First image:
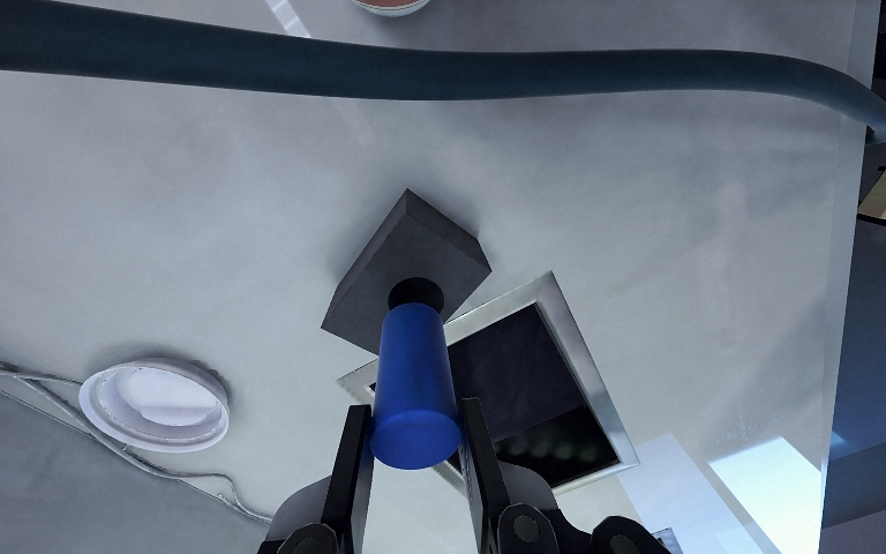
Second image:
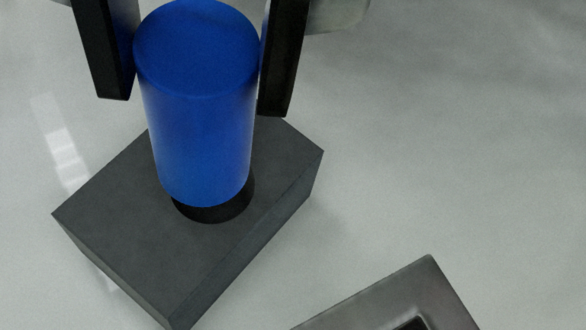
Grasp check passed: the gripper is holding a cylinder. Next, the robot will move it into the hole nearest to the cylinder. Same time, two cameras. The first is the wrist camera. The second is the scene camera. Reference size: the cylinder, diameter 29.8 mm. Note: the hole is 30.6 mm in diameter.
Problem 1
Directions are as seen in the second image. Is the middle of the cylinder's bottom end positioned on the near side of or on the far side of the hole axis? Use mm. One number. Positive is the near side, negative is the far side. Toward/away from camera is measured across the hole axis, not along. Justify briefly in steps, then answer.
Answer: The second image: leading end at (203, 165), hole at (212, 183)
The first image: leading end at (412, 328), hole at (416, 302)
Let g be the gap along the axis, d the offset away from the second image's camera, and s the offset to the right in the second image
s ≈ -2.3 mm
In the second image it looks 6.0 mm out along the axis: 0.41 g + 0.91 d + 0.01 s = 6.0
In the first image it looks 12.6 mm out along the axis: 0.55 g - 0.82 d - 0.16 s = 12.6
Solving: g = 19.2 mm, d = -2.0 mm
Answer: 2.0
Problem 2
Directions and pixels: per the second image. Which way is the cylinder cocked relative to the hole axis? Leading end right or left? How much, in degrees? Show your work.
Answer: Leading end at (203, 165)
50 mm back along its center line: (199, 72)
If it were straight, that would be at (194, 77)
The difference has a component of 5.4 px right
At about 4.11 px/mm, that's 5.4 / 4.11 = 1.3 mm
Its tail end leans asin(1.3 / 50) = 1° that way, so its leading end points left
Answer: Left, 1°
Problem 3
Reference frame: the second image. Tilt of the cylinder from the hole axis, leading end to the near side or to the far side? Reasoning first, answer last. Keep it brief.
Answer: If it were straight, the cylinder would be seen about 26° from end-on
It's seen about 27° from end-on
Its tail end leans 27 - 26 = 1° to the far side, so its leading end points to the near side
Answer: Near side
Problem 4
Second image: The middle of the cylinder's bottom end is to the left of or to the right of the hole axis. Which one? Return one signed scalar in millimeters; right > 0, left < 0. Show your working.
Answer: Leading end at (203, 165), hole at (212, 183)
Gap along the axis ≈ 19.2 mm
Pushed straight in, it lands at (206, 189)
Its miss has a component of 6.7 px left
Scale that way ≈ 2.84 px/mm
Offset = 6.7 / 2.84 = 2.4 mm
Answer: -2.4
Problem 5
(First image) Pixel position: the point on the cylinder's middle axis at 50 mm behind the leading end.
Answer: (415, 413)
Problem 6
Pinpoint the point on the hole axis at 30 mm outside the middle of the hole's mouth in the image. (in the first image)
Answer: (417, 338)
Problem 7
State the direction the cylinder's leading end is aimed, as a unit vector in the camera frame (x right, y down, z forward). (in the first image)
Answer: [-0.10, -0.46, 0.88]
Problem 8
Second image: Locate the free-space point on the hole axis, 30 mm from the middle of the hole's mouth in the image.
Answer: (209, 144)
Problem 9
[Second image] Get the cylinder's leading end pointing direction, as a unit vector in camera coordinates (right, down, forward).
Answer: [-0.12, 0.46, 0.88]
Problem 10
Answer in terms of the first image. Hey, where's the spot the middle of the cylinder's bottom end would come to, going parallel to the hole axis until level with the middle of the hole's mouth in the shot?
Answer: (412, 305)
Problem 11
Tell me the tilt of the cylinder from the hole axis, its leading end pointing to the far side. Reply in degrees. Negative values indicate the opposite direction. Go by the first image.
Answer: 2
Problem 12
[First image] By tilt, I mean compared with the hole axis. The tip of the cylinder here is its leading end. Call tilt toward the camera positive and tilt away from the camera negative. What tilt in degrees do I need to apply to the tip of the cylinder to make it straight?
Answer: +2°
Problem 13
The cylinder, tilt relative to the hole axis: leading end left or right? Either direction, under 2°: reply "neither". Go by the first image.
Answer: neither
